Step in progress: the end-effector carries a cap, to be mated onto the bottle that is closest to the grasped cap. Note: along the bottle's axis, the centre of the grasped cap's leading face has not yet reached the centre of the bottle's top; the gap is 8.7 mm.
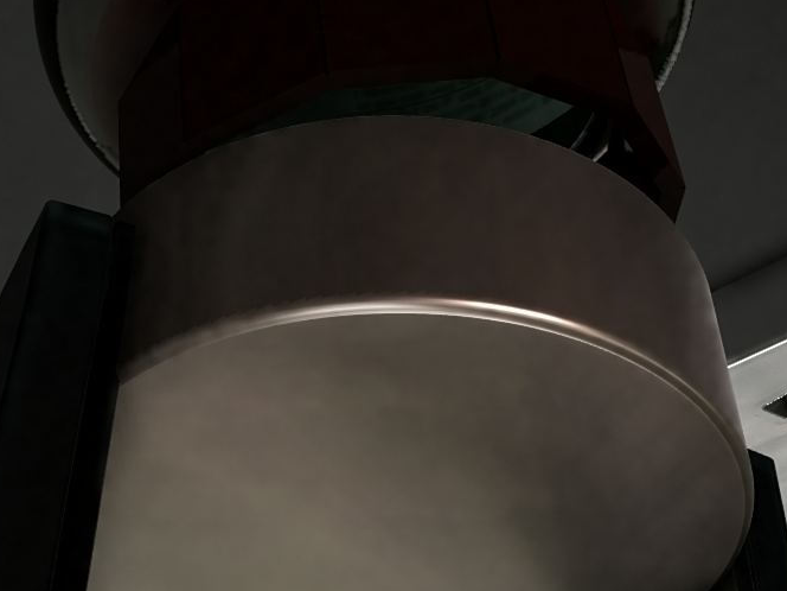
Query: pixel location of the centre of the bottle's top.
[404, 256]
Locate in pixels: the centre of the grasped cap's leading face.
[385, 361]
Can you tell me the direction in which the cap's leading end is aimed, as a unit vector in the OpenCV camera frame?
[0.00, -0.76, 0.65]
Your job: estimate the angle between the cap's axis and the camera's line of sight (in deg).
50°
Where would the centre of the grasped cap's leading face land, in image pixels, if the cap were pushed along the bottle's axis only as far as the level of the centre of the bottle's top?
[373, 277]
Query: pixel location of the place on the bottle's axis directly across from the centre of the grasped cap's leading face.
[417, 341]
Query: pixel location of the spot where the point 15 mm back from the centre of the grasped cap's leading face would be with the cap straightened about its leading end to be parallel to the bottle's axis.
[407, 522]
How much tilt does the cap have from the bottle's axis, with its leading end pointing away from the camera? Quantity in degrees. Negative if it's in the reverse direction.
8
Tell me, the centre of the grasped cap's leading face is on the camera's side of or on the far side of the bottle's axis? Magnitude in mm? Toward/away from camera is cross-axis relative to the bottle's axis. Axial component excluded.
far side, 2.5 mm
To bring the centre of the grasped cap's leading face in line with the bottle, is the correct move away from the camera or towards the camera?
towards
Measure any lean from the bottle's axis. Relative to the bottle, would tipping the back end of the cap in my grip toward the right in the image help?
Yes
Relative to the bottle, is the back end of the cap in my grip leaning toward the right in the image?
No
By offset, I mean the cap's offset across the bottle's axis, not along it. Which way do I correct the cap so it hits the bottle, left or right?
right
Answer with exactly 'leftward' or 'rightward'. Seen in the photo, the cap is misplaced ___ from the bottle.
leftward
